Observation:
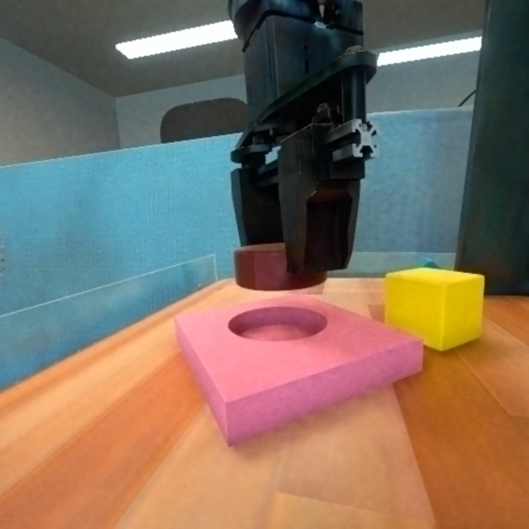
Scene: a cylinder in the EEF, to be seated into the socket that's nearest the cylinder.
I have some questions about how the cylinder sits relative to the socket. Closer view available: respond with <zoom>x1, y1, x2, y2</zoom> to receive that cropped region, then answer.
<zoom>180, 200, 380, 400</zoom>
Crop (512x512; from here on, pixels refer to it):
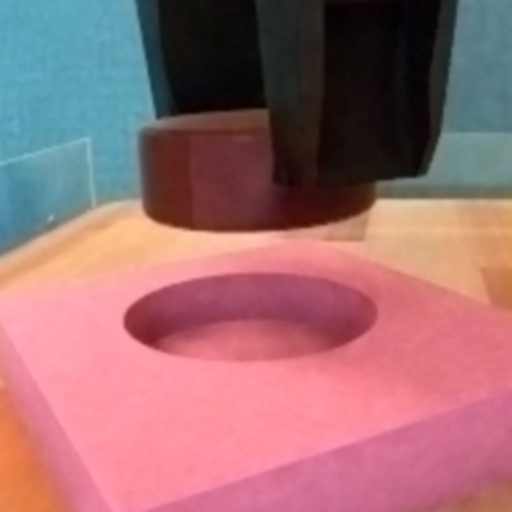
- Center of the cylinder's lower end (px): [258, 208]
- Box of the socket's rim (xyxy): [123, 272, 377, 361]
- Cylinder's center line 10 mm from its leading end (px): [256, 153]
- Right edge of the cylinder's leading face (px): [375, 203]
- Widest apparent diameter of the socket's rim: 254 px
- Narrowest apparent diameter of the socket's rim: 89 px
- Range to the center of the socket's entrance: 13.1 cm
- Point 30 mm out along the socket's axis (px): [242, 138]
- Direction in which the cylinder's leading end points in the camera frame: [0.06, 0.99, 0.14]
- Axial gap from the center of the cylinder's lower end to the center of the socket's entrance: 16.3 mm
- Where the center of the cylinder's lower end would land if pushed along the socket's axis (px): [262, 295]
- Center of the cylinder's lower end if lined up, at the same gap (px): [245, 218]
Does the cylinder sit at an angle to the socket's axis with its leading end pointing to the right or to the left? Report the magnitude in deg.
1 degree right
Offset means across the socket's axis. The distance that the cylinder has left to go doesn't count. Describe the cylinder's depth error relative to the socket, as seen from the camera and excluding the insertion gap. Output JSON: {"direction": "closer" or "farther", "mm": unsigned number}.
{"direction": "farther", "mm": 7.6}
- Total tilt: 1 degree
